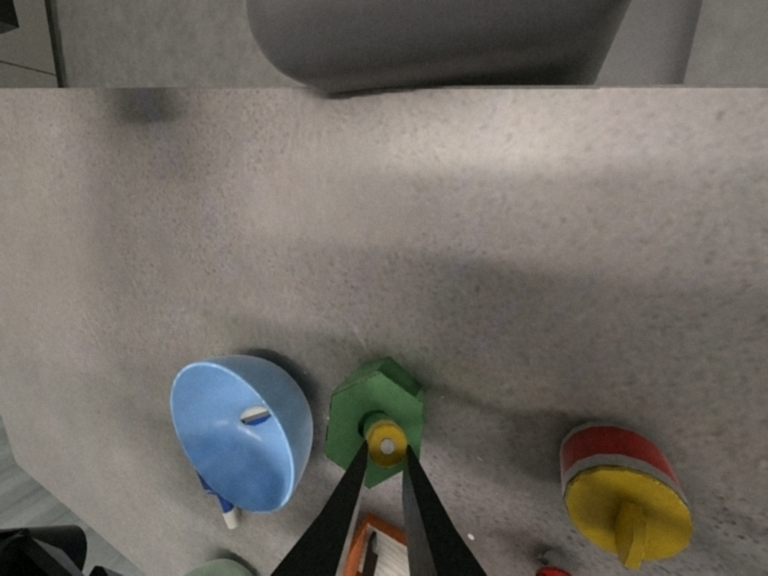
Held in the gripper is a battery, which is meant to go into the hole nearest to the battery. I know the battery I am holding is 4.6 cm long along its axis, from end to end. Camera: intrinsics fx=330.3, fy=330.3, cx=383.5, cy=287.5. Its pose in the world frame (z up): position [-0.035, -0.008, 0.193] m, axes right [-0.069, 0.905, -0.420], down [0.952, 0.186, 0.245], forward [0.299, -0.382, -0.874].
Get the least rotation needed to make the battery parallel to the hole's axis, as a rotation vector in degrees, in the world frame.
[-2, 1, -2]

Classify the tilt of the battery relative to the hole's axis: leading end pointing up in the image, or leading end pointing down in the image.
down

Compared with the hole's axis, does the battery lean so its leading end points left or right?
right

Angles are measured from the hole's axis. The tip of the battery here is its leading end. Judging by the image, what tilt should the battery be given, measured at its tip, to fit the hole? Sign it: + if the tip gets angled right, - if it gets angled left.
-2°

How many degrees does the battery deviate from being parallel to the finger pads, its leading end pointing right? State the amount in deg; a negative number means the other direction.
-3

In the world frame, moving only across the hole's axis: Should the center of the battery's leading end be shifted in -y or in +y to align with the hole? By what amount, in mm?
-y, 1.1 mm

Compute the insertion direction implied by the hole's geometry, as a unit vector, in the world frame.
[0.51, -0.45, -0.74]
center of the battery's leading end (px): [378, 429]
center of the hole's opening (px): [375, 428]
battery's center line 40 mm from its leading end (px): [386, 443]
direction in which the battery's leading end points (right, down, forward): [-0.09, 0.26, 0.96]
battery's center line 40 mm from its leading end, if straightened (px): [390, 447]
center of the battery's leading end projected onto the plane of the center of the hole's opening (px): [377, 427]
